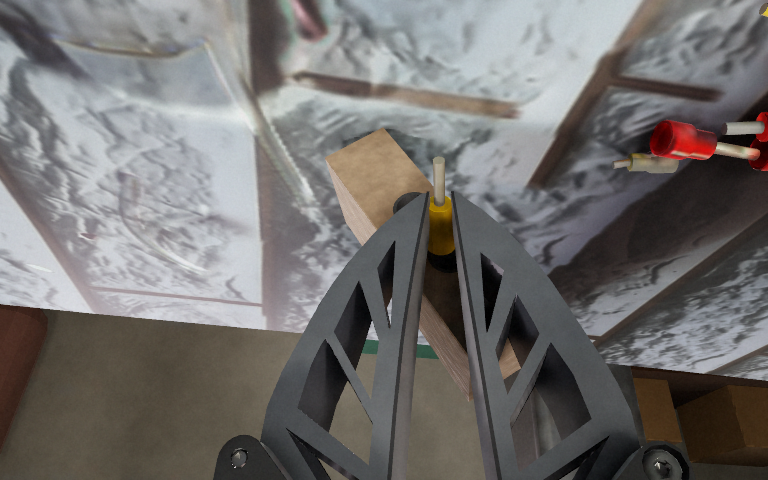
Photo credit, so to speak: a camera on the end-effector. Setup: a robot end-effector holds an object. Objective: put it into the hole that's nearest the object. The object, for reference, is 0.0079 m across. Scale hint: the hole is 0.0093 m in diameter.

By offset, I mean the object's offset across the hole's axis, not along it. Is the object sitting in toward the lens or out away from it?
out
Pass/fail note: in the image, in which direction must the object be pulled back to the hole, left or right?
Right
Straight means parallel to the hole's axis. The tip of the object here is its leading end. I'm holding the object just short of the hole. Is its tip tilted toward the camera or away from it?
Toward the camera.
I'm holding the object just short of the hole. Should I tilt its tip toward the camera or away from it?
Away from the camera.
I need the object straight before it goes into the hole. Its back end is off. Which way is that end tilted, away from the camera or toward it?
Away from the camera.
